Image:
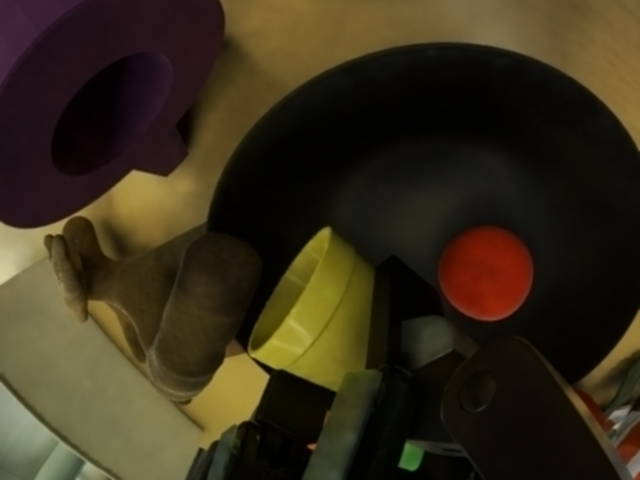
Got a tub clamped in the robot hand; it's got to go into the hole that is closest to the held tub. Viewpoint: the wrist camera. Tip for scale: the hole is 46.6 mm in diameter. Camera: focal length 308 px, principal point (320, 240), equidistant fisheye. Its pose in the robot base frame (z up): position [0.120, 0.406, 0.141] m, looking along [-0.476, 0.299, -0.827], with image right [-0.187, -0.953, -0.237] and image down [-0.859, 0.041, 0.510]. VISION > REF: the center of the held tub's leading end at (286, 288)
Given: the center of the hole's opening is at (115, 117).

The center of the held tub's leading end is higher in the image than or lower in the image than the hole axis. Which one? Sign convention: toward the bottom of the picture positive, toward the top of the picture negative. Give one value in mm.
0.3

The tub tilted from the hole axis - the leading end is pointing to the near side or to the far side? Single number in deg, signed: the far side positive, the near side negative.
5

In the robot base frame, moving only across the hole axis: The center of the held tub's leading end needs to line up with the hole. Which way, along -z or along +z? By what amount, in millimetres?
1.5 mm +z

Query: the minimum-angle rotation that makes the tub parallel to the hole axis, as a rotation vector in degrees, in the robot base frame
[-2, 3, -10]

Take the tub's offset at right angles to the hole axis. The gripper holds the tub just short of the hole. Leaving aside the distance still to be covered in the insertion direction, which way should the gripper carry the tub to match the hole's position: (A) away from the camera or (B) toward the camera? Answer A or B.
B

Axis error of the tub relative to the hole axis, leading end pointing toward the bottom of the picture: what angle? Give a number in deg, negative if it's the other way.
10

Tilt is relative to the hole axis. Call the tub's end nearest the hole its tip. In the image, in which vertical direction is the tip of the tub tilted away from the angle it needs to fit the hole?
Down

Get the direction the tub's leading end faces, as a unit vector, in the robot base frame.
[0.71, 0.71, 0.05]
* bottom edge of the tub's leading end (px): (246, 351)
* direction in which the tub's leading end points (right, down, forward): [-0.82, -0.55, -0.17]
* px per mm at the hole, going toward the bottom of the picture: 3.4
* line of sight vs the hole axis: 60°
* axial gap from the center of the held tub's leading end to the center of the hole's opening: 72.5 mm
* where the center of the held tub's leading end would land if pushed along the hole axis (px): (117, 121)
